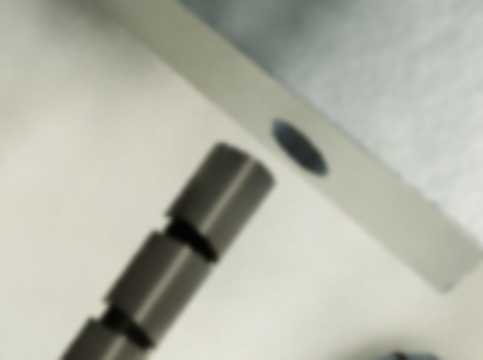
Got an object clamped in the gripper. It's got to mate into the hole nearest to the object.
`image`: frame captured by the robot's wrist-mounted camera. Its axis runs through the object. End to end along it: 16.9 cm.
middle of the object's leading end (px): x=248, y=160
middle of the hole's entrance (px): x=298, y=148
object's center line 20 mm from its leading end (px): x=167, y=271
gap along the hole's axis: 7.3 mm
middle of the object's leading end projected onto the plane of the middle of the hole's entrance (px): x=284, y=119
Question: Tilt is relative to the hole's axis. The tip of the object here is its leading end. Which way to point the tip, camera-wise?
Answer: Toward the camera.
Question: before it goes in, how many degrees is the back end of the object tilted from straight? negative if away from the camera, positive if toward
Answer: +9°
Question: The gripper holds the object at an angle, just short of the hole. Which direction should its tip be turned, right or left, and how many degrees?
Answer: Right, 6 degrees
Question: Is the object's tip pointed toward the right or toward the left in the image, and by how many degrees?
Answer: Toward the left, 6°
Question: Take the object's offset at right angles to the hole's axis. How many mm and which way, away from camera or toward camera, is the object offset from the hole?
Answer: 4.9 mm toward the camera.
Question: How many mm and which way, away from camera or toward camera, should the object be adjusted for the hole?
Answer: 4.9 mm away from the camera.
